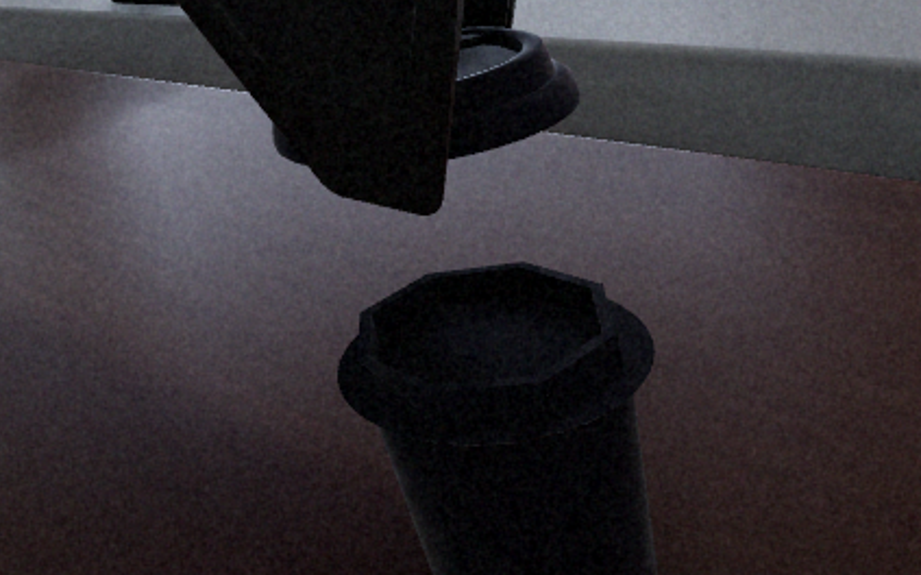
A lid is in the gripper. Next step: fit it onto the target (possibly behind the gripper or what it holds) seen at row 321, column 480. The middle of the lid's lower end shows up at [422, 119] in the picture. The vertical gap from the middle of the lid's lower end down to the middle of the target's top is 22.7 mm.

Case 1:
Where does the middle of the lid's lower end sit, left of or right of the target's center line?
Left
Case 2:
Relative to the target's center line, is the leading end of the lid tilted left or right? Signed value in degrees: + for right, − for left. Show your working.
Leading end at [422, 119]
10 mm back along its center line: [403, 40]
If it were straight, that would be at [402, 41]
The difference has a component of 1.5 px right
At about 8.58 px/mm, that's 1.5 / 8.58 = 0.2 mm
Its upper end leans asin(0.2 / 10) = 1° that way, so its leading end points left
Answer: -1
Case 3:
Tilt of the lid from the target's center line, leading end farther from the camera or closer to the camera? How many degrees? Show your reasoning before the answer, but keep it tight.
Leading end at [422, 119]
10 mm back along its center line: [403, 40]
If it were straight, that would be at [402, 41]
The difference has a component of 1.7 px farther from the camera
At about 2.36 px/mm, that's 1.7 / 2.36 = 0.7 mm
Its upper end leans asin(0.7 / 10) = 4° that way, so its leading end points closer to the camera
Answer: Closer, 4°
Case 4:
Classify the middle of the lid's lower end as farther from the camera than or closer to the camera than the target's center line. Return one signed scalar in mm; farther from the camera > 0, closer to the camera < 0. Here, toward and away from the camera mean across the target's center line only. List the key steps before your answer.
Leading end at [422, 119], target at [480, 321]
Gap along the axis ≈ 22.7 mm
Pushed straight on, it lands at [465, 289]
Its miss has a component of 34.1 px farther from the camera
Scale that way ≈ 4.01 px/mm
Offset = 34.1 / 4.01 = 8.5 mm
Answer: 8.5
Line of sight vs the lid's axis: 74°
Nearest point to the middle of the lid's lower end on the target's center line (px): [434, 142]
